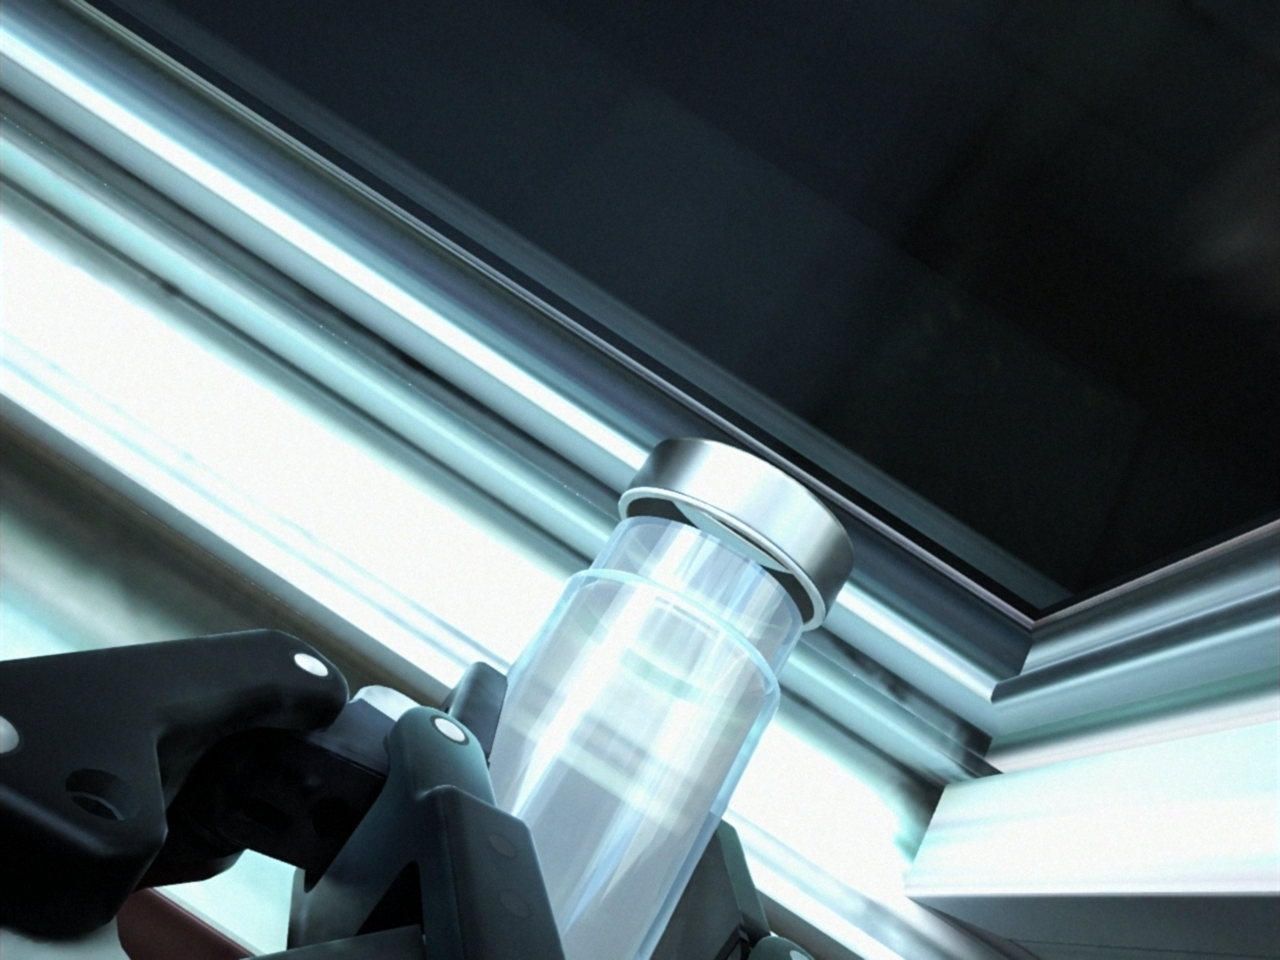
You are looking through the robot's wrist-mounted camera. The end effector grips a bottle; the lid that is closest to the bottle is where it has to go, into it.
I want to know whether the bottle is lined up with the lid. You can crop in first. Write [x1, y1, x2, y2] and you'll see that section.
[390, 250, 1030, 890]
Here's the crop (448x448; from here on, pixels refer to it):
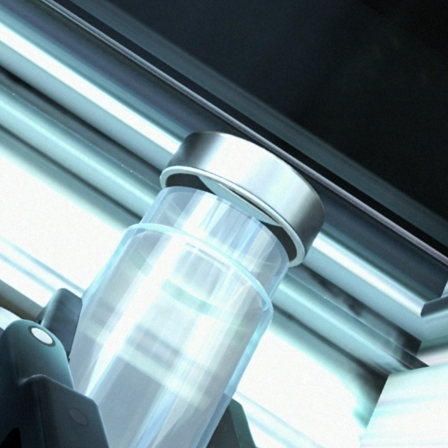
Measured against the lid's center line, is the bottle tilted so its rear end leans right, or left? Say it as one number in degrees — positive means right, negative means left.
+1
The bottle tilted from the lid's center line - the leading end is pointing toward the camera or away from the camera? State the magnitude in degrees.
Away, 5°
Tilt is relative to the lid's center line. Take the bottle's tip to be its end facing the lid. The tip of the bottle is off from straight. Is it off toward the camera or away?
away
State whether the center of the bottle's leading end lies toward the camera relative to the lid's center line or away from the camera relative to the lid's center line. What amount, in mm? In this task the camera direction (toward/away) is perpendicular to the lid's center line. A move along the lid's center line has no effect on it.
Toward, 5.1 mm
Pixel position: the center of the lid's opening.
x=229, y=219
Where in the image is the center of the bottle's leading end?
x=221, y=233
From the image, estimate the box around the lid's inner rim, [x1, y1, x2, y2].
[164, 172, 296, 263]
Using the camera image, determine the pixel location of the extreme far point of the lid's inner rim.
x=217, y=239
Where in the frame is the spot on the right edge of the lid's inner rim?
x=295, y=259
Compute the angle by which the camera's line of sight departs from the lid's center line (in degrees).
70°
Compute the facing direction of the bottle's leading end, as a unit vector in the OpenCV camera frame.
[0.48, -0.76, 0.44]
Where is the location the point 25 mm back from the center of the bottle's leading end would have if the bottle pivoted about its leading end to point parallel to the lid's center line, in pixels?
x=171, y=315
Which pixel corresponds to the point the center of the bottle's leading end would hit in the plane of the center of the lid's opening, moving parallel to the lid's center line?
x=232, y=213
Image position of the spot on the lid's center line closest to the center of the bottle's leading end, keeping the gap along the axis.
x=218, y=238
